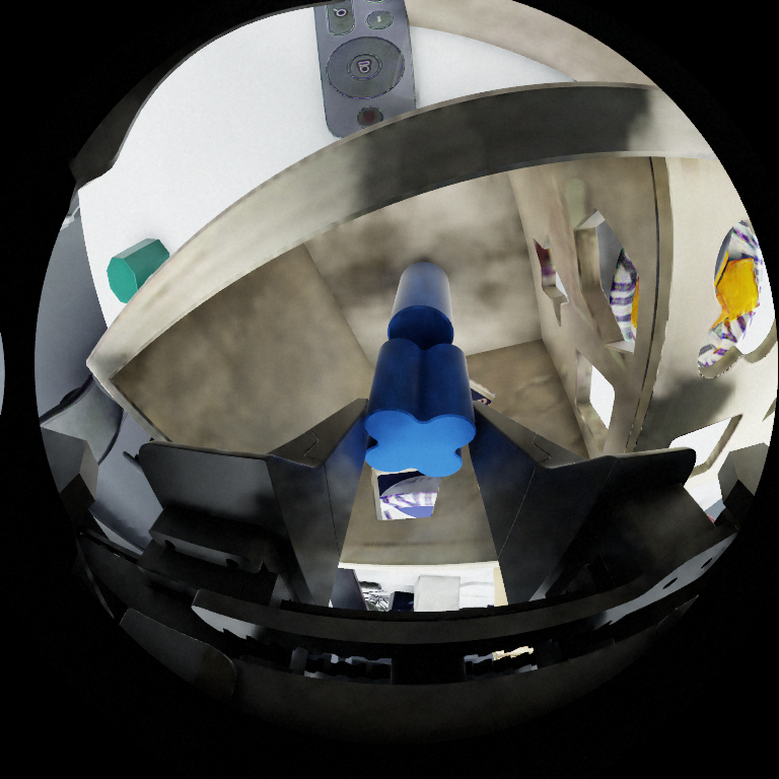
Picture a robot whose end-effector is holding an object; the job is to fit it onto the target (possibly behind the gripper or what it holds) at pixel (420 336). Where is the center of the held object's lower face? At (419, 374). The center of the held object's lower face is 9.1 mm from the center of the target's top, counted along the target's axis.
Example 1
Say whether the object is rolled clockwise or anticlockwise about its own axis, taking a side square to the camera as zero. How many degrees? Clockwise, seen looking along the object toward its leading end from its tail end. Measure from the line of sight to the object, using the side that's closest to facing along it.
clockwise, 6°

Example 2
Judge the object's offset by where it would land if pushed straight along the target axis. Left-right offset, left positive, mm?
-0.9 mm

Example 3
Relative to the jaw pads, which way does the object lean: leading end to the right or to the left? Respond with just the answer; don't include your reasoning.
right

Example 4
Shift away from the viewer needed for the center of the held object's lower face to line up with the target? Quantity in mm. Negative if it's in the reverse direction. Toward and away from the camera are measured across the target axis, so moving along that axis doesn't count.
-14.0

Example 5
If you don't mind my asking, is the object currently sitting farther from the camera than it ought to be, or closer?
farther

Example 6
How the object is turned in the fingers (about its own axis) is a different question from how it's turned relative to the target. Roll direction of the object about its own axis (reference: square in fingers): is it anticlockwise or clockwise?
clockwise

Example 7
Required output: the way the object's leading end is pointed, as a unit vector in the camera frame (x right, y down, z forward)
[0.10, -0.68, 0.73]

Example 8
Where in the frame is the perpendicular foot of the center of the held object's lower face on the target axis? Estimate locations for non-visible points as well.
(419, 348)

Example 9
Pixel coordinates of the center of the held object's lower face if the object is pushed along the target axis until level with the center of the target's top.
(420, 362)

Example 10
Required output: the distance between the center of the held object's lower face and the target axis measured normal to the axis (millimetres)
14.1 mm
